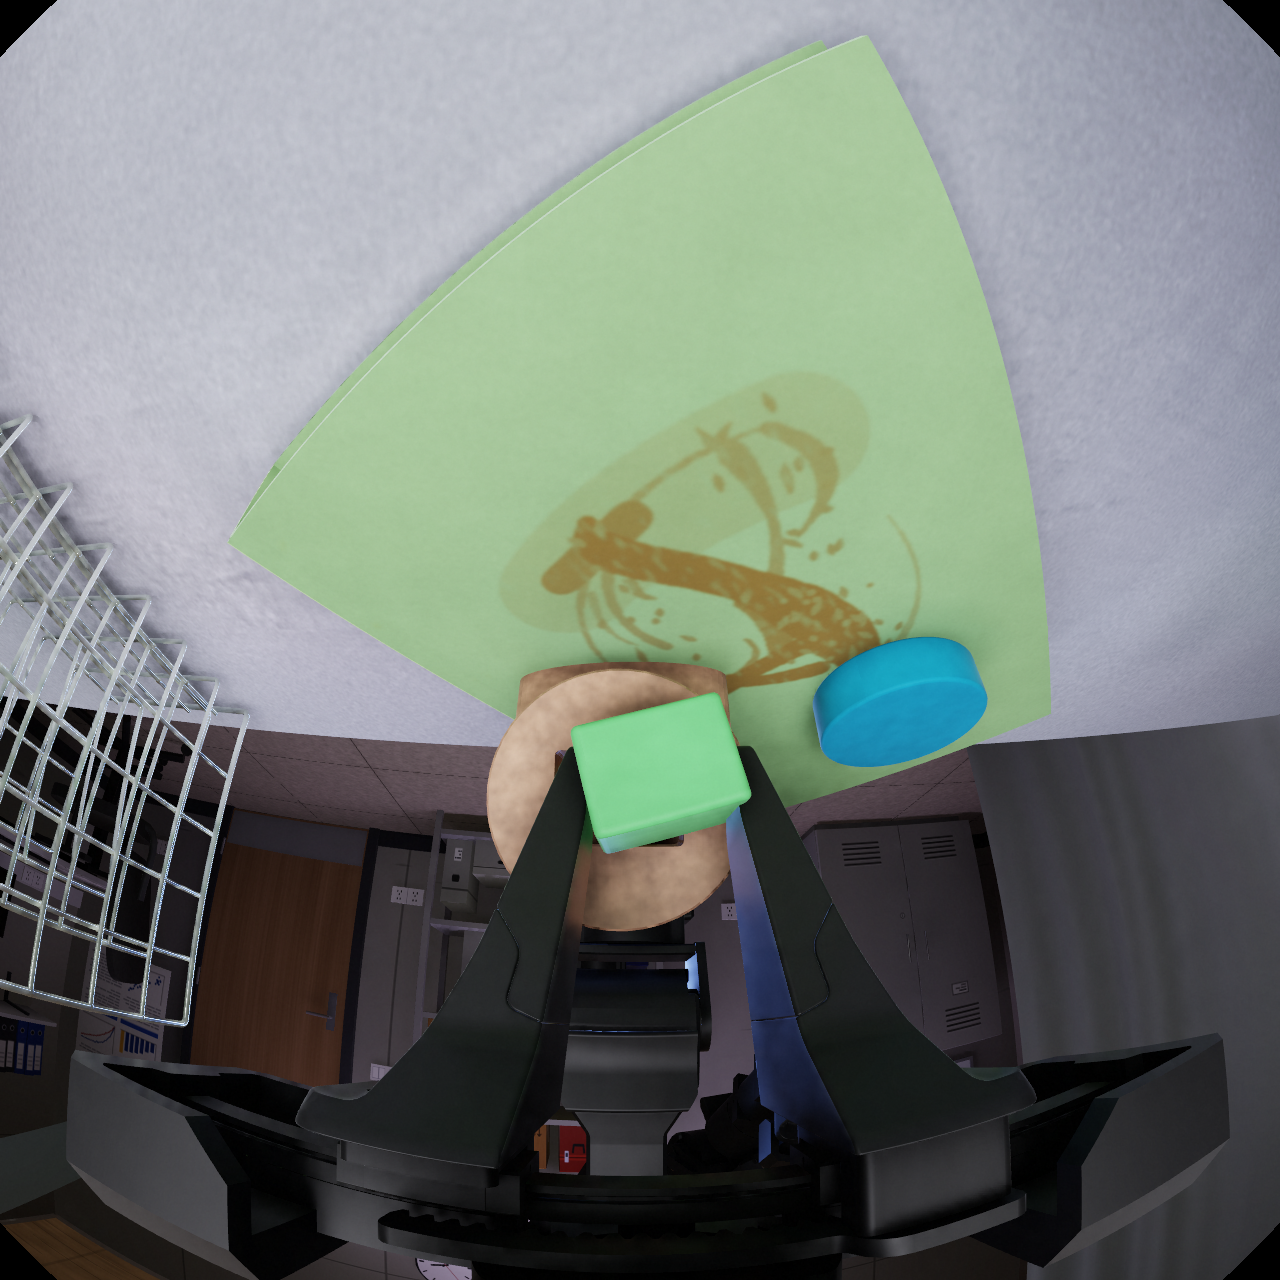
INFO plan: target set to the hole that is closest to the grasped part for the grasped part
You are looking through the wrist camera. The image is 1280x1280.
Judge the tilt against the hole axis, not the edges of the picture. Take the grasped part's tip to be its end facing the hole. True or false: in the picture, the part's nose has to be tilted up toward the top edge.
True
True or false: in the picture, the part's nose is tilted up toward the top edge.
False
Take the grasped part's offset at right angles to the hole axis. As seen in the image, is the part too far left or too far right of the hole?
Too far right
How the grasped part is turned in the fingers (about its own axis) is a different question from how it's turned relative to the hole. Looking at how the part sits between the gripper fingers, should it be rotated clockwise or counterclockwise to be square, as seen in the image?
Clockwise
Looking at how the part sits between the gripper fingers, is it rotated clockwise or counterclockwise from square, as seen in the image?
Counterclockwise
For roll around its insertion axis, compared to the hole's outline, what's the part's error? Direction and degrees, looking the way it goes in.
Counterclockwise 14.6°
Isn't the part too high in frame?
Yes
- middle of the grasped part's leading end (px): (655, 793)
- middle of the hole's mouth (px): (618, 798)
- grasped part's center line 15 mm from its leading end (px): (657, 777)
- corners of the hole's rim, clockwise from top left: (554, 749), (683, 750), (684, 846), (553, 845)
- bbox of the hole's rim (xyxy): [553, 749, 684, 846]
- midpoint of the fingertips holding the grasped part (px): (649, 757)
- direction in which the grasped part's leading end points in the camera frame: [-0.01, 0.44, 0.90]
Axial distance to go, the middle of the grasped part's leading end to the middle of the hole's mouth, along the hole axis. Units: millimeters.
Unclear from nearly end-on: probably 0 to 12 mm. A look from the side would help.
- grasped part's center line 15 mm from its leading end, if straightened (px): (657, 789)
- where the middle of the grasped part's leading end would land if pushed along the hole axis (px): (655, 794)
